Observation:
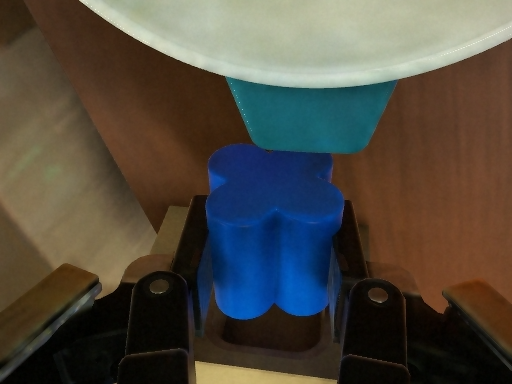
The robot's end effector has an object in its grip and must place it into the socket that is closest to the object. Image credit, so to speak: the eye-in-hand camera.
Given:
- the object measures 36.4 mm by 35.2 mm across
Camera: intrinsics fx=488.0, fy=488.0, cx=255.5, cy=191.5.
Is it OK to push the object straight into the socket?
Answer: No. Roll the object 12 degrees clockwise, as seen from its back end. Then push it straight in.
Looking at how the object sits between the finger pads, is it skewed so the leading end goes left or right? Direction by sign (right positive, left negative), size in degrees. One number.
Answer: 0
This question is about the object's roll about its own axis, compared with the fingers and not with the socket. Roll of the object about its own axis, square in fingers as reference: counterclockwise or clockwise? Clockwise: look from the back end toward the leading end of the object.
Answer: counterclockwise
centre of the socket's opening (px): [271, 302]
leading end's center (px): [271, 273]
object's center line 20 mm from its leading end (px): [272, 229]
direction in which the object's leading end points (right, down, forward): [0.01, 0.76, 0.65]
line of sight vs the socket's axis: 37 degrees
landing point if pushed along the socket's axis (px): [270, 300]
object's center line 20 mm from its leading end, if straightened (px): [272, 229]
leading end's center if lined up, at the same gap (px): [271, 274]
